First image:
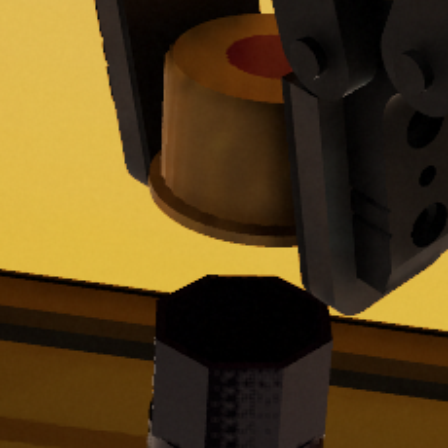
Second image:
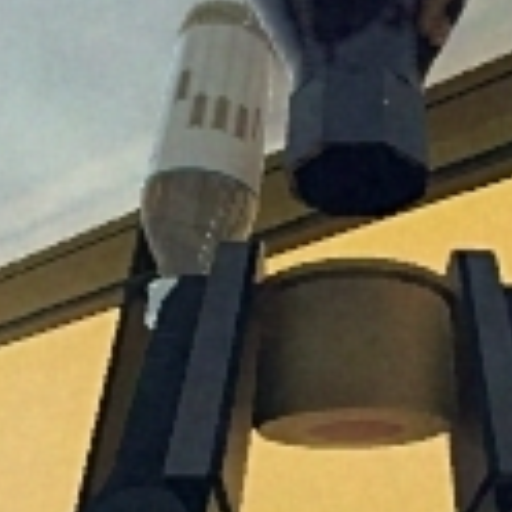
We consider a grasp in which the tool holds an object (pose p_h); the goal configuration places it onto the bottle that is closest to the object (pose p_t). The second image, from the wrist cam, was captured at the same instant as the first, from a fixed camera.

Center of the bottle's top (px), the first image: [244, 319]
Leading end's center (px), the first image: [270, 186]
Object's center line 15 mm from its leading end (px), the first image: [277, 89]
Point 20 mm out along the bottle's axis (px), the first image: [252, 196]
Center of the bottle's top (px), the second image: [358, 184]
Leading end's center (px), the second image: [357, 301]
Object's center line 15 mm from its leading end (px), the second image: [356, 396]
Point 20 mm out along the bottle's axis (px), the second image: [356, 291]
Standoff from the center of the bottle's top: 20.4 mm
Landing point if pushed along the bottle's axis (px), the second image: [358, 195]
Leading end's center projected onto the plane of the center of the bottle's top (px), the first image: [262, 309]
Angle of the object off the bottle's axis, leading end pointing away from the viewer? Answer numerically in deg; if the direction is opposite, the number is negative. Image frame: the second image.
0
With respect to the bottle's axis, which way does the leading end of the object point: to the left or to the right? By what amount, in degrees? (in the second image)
0 degrees
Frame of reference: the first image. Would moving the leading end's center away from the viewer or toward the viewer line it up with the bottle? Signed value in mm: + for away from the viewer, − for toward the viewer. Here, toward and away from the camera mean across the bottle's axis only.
-2.6
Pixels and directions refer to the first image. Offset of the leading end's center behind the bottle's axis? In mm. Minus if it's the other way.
+2.6
